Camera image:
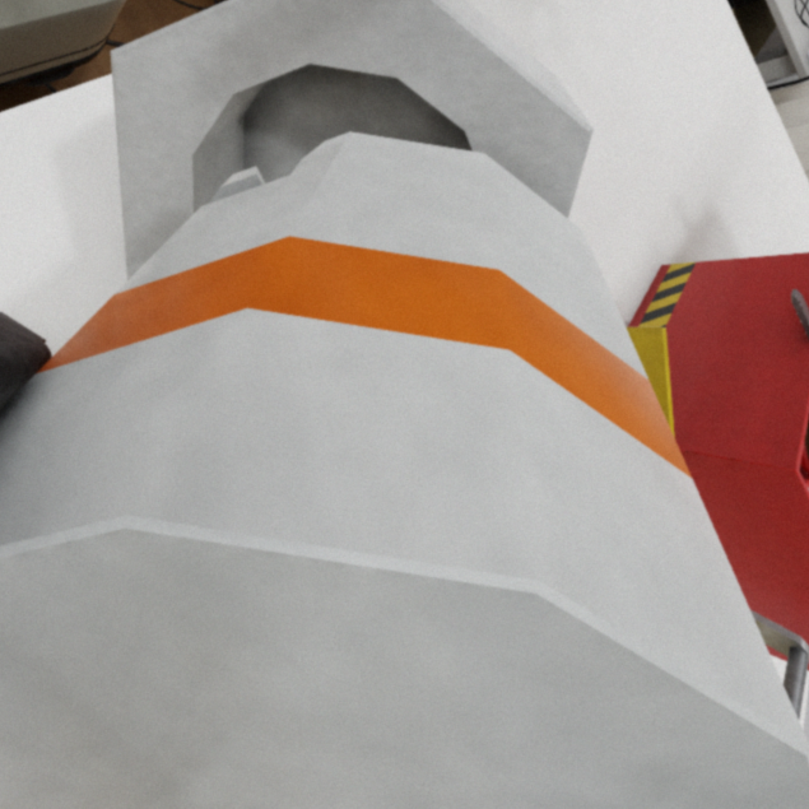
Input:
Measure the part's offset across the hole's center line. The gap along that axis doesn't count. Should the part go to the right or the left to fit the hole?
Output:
It should go to the left.

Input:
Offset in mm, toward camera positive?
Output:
5.9 mm
